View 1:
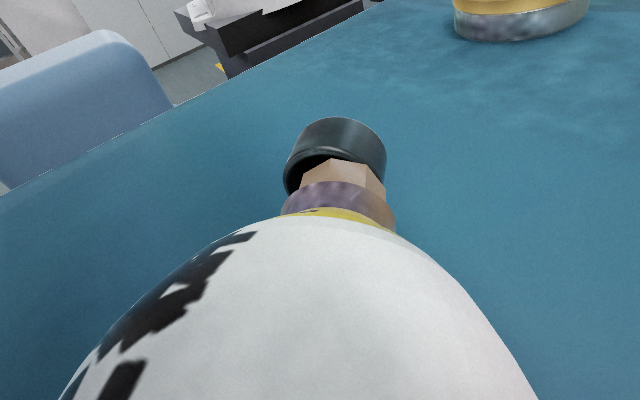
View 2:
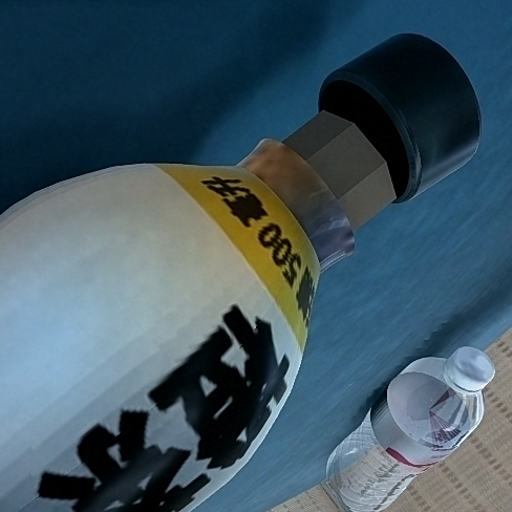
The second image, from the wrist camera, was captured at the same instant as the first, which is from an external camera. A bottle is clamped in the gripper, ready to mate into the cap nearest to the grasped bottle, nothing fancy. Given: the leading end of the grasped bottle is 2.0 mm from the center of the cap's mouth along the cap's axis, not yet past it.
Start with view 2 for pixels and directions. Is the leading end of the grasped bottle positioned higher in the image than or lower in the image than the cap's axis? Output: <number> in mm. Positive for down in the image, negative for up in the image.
2
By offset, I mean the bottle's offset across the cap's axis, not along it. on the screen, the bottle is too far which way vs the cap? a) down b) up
a
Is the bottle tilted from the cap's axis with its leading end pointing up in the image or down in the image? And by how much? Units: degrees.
Up, 6°
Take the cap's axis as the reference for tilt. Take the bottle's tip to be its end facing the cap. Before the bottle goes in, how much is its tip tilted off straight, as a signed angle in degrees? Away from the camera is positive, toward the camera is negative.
-4°
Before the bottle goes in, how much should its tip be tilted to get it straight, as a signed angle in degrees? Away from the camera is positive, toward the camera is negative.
+4°
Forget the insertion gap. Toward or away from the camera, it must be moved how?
Toward the camera
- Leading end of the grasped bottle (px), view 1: (341, 194)
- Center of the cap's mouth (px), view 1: (330, 190)
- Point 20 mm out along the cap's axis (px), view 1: (314, 245)
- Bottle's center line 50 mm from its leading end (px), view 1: (314, 379)
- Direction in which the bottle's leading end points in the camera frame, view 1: [0.14, -0.65, 0.74]
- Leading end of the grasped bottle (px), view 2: (353, 161)
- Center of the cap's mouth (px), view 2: (361, 142)
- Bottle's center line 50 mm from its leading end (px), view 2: (161, 311)
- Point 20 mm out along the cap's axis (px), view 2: (280, 193)
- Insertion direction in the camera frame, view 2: [0.83, -0.53, 0.15]
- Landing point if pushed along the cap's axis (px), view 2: (360, 156)
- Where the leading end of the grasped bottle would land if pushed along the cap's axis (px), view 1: (343, 189)
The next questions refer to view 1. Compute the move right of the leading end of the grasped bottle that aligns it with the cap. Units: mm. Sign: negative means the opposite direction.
-3
